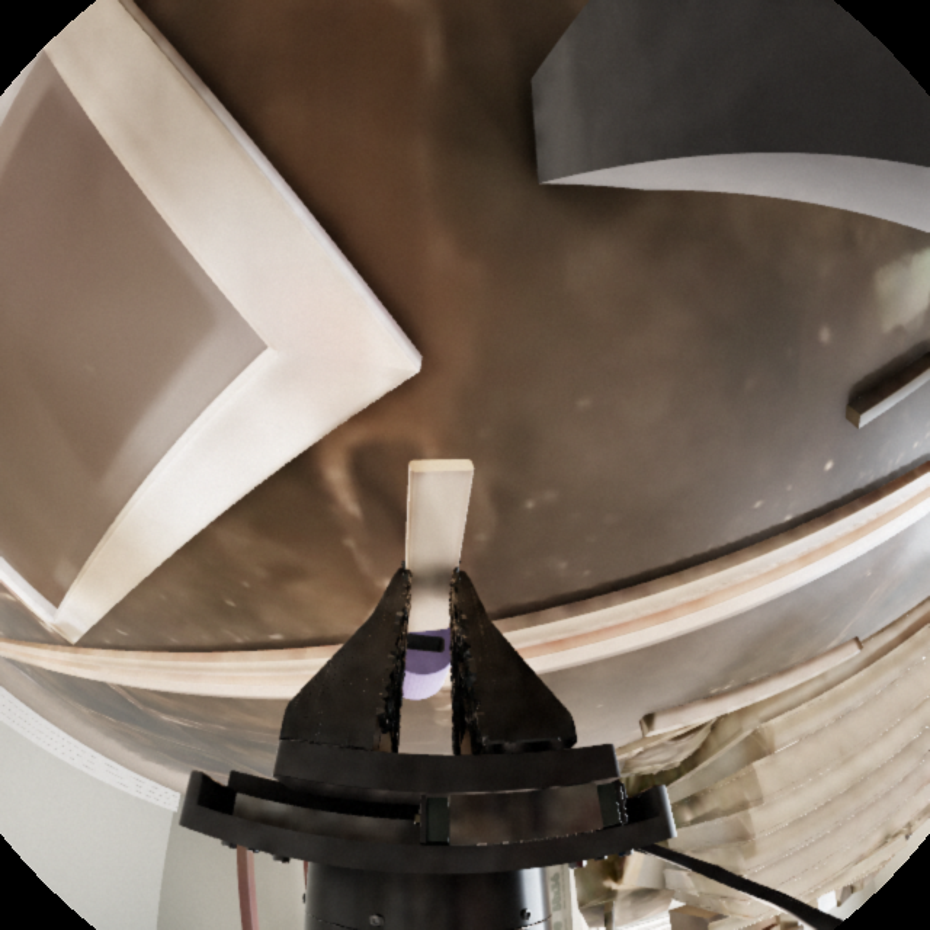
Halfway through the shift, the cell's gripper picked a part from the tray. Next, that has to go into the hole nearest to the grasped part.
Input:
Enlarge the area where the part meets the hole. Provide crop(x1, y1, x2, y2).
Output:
crop(340, 480, 540, 680)
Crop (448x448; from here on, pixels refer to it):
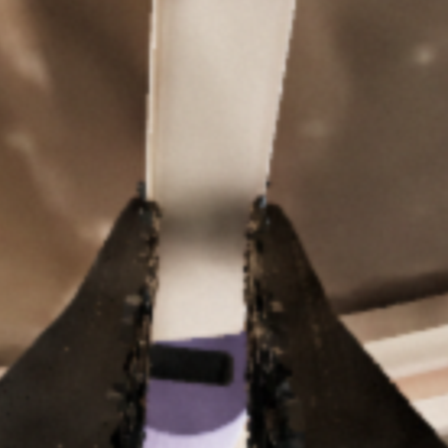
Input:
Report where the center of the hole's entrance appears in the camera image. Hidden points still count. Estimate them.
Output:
[180, 364]
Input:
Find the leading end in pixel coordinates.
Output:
[192, 325]
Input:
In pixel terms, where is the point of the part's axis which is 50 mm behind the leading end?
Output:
[210, 139]
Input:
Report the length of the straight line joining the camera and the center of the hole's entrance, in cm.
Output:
19.3 cm
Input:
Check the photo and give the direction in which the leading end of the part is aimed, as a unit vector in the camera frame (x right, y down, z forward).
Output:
[-0.12, 0.82, 0.56]
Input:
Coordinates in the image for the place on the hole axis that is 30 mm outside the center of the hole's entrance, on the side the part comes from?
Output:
[200, 285]
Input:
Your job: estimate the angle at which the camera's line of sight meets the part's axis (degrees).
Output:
33 degrees
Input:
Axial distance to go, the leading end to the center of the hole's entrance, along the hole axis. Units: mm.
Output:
20 mm
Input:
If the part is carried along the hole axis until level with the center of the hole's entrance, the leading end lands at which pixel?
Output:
[179, 375]
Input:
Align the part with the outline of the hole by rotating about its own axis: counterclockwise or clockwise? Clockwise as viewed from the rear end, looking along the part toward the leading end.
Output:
Clockwise
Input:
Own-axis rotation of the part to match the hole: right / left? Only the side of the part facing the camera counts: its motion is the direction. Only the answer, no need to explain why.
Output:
Left
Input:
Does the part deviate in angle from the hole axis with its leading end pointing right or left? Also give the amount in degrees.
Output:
Right, 5 degrees
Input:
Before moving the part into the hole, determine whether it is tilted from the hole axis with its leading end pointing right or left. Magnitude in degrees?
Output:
Right, 5 degrees
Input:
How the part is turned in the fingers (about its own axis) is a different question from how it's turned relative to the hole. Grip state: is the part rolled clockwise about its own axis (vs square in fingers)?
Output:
No
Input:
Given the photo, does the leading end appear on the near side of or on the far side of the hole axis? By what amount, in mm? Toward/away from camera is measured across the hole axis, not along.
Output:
Near side, 3 mm
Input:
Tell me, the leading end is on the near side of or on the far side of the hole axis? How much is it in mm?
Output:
Near side, 3 mm
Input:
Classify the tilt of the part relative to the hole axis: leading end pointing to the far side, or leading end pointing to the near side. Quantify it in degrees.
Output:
0 degrees
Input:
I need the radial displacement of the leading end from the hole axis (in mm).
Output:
3 mm
